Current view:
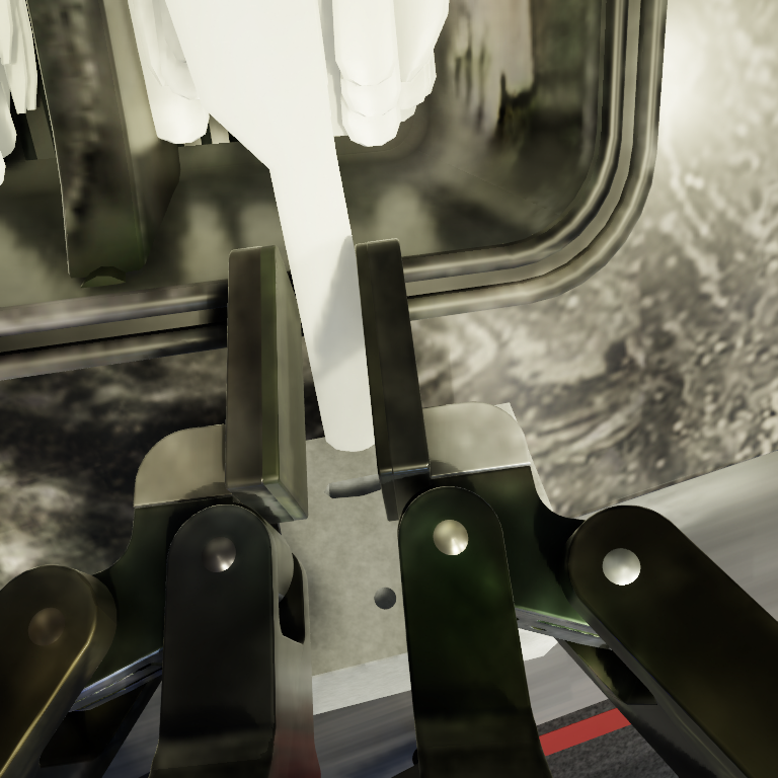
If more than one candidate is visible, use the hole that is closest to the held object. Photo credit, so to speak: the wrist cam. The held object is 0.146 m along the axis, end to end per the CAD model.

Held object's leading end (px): (361, 447)
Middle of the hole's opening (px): (358, 486)
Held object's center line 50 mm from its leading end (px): (317, 268)
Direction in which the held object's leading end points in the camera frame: [0.10, 0.62, 0.78]
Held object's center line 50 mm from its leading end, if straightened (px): (366, 285)
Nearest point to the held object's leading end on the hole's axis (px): (359, 447)
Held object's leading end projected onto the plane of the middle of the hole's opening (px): (360, 486)
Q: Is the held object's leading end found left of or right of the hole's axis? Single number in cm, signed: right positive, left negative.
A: 0.04
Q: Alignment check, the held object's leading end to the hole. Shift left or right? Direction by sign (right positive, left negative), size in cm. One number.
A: -0.04
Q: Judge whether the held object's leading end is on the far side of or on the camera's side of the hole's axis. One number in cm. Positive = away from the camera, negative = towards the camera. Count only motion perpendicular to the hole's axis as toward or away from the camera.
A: 0.00
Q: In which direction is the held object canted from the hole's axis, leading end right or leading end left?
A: Right
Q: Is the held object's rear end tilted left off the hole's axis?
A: Yes
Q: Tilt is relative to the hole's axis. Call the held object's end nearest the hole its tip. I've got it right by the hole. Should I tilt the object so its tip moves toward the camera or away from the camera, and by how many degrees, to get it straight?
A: Tip away from the camera, 5°
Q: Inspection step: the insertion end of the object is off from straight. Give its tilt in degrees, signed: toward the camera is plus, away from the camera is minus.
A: 5°
